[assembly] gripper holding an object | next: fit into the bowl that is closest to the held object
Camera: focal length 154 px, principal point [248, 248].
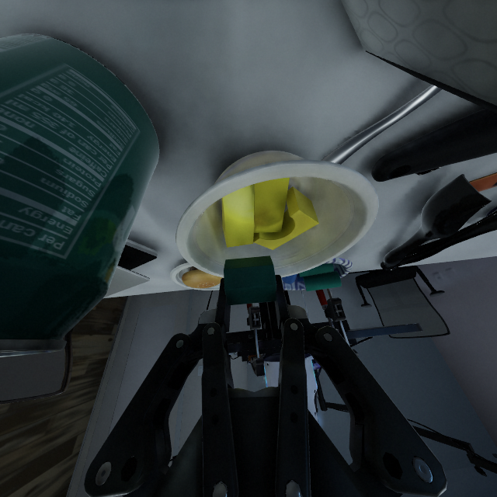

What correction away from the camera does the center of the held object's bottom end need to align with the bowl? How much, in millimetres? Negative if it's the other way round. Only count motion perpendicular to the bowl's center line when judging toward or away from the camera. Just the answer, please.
-8.9

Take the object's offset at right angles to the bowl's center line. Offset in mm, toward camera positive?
-8.9 mm

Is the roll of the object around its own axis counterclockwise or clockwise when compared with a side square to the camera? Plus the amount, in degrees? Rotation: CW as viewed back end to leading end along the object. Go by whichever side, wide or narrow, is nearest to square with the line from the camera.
0°

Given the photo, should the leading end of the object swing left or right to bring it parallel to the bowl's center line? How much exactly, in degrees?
left, 2°

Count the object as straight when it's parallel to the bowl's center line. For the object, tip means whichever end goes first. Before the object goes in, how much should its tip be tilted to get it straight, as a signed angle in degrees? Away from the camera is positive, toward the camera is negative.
+10°

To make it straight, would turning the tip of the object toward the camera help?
No
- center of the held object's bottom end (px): [248, 259]
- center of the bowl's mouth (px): [272, 249]
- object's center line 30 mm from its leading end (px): [251, 293]
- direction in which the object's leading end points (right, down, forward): [-0.08, -0.93, 0.35]
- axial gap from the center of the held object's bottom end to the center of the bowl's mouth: 2.3 mm
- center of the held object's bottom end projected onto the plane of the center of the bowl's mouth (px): [247, 257]
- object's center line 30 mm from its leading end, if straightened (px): [251, 292]
